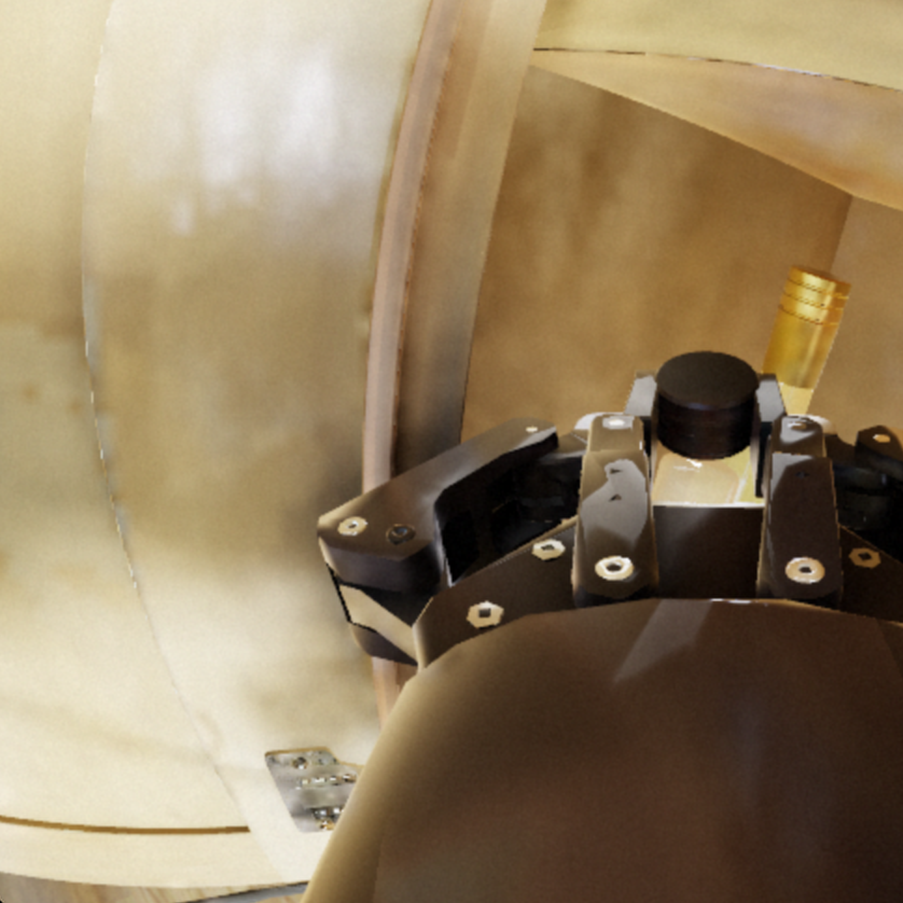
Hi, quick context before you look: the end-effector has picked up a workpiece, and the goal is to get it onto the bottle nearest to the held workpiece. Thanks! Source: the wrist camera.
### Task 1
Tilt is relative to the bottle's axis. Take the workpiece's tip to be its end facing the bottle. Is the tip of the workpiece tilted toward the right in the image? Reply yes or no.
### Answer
yes

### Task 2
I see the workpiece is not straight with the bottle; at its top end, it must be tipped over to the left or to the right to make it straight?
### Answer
It must be tipped to the right.

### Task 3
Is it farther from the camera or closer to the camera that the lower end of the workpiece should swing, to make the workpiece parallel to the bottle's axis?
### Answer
Closer

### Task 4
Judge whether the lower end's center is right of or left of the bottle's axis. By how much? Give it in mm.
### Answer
Left, 2 mm

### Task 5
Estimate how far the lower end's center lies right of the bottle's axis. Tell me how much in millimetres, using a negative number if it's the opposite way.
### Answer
-2

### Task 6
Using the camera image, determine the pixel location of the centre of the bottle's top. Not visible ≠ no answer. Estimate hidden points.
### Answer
x=700, y=471

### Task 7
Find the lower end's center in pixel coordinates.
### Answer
x=705, y=428

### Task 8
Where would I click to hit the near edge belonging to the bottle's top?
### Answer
x=694, y=490

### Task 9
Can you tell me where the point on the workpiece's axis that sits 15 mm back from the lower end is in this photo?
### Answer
x=706, y=385

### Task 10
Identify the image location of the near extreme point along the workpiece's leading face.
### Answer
x=698, y=460

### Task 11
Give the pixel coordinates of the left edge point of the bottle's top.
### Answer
x=660, y=459

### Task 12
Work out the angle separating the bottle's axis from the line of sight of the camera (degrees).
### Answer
63°

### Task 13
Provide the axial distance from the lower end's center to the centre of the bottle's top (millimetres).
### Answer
14 mm

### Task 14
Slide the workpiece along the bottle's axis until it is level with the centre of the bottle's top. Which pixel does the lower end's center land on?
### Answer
x=692, y=469

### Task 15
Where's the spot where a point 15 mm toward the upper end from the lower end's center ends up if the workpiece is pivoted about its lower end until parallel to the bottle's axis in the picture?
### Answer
x=719, y=381

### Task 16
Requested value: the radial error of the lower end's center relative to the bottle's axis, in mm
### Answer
2 mm

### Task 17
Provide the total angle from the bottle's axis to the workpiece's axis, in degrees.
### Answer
19°
